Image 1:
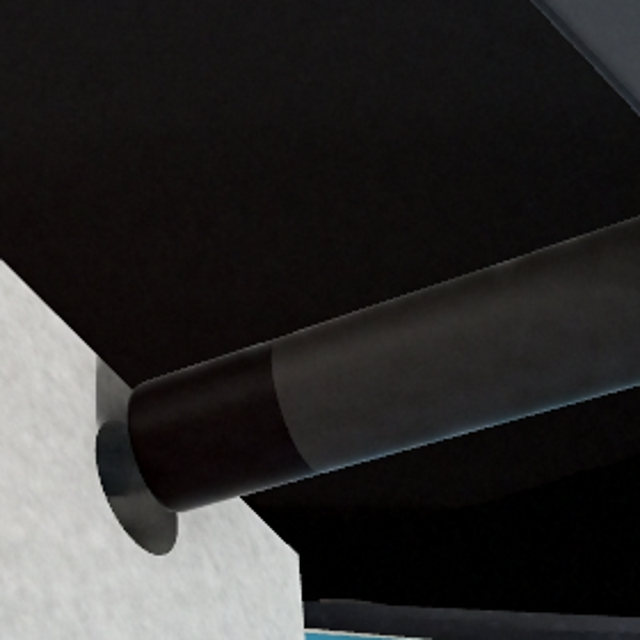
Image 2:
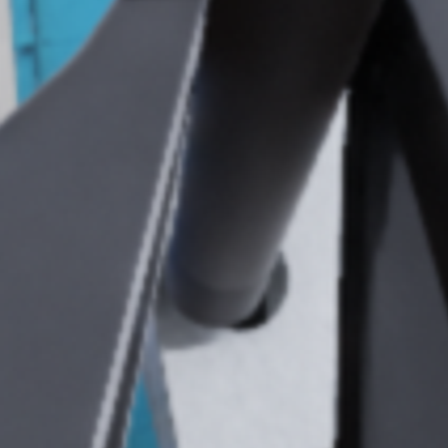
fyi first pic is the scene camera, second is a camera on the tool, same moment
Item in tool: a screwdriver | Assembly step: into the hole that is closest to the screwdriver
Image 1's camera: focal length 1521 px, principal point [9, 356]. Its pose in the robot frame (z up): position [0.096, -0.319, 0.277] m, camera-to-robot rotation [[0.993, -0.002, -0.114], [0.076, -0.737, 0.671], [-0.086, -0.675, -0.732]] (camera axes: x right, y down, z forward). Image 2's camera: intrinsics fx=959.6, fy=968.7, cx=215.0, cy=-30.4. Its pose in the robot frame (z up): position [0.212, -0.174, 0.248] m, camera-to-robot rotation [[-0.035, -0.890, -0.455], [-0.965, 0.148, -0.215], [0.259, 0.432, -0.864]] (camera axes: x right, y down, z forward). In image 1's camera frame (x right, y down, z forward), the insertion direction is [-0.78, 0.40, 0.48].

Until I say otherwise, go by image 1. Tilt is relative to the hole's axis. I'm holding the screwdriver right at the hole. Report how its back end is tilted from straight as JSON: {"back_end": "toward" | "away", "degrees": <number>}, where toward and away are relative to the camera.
{"back_end": "away", "degrees": 3}

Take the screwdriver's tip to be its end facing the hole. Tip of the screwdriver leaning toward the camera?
Yes

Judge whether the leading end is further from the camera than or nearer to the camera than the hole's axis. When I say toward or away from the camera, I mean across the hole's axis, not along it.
Further

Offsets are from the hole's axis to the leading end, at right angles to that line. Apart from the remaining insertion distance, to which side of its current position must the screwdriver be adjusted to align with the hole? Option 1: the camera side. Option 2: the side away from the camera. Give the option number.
1

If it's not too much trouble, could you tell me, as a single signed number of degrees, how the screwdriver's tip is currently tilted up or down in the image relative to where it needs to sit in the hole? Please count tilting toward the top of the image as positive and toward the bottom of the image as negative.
+6°
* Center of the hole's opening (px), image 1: [137, 486]
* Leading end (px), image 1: [155, 449]
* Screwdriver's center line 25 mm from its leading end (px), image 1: [348, 390]
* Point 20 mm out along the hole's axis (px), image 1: [280, 424]
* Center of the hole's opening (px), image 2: [238, 276]
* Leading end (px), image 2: [214, 279]
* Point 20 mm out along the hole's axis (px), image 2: [251, 246]
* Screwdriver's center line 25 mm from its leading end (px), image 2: [230, 220]
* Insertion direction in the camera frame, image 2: [-0.08, 0.50, 0.86]
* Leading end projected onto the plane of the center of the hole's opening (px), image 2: [213, 283]
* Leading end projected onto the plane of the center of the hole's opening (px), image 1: [136, 457]
